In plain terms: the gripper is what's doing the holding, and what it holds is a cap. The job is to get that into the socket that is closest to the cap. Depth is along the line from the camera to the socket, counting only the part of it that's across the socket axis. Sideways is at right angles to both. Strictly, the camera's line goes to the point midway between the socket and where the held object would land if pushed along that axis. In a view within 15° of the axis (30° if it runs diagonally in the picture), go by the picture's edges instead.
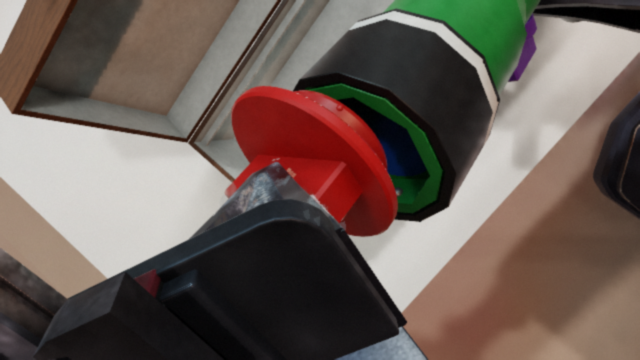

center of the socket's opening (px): (362, 154)
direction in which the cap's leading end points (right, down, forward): [0.57, -0.70, 0.44]
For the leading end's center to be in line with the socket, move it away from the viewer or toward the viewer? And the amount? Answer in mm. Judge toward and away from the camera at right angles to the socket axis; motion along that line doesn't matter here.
2.5 mm away
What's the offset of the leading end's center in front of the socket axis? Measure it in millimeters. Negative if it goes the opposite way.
2.5
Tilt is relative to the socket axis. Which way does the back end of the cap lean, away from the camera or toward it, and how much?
Away from the camera, 4 degrees.
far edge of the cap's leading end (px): (314, 166)
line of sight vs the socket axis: 54°
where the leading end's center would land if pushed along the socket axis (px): (340, 131)
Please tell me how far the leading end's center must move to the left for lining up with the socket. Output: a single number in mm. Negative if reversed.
-10.0
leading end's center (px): (332, 141)
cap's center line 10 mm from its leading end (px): (313, 163)
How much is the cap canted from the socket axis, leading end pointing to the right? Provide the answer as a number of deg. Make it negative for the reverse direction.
0
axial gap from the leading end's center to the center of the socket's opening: 5.0 mm
